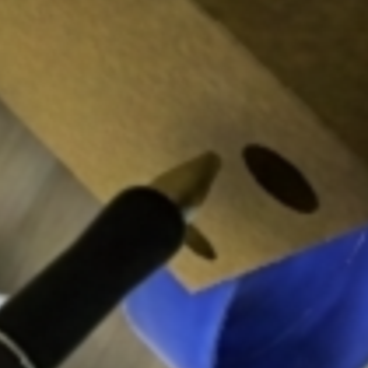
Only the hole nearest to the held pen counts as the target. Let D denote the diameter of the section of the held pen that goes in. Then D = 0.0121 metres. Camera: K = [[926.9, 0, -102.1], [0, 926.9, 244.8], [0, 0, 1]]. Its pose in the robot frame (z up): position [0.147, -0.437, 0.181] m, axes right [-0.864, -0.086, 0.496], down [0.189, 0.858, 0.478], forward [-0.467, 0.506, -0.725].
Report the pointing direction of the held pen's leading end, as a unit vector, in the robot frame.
[-0.89, -0.41, -0.18]
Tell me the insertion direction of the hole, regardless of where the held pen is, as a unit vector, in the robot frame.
[-0.79, -0.61, 0.00]
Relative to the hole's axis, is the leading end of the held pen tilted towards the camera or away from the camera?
Away
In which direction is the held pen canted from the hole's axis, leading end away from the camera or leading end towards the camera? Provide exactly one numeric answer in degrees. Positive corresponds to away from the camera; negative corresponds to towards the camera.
+16
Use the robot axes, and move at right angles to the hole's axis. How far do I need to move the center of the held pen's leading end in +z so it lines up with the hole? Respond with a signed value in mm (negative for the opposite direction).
+6
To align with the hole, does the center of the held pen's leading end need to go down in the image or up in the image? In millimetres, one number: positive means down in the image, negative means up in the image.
+9
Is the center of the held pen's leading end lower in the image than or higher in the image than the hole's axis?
Higher
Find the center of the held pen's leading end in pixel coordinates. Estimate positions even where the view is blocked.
[214, 158]
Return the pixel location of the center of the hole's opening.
[279, 179]
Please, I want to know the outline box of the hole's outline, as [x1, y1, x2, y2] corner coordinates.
[242, 144, 318, 213]
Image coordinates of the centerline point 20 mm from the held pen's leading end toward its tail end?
[130, 239]
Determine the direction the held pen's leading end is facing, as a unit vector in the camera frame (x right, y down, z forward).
[0.72, -0.61, 0.34]
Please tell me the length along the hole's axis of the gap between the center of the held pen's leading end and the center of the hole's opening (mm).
5
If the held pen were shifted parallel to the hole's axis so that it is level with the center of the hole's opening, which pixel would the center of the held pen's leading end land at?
[239, 134]
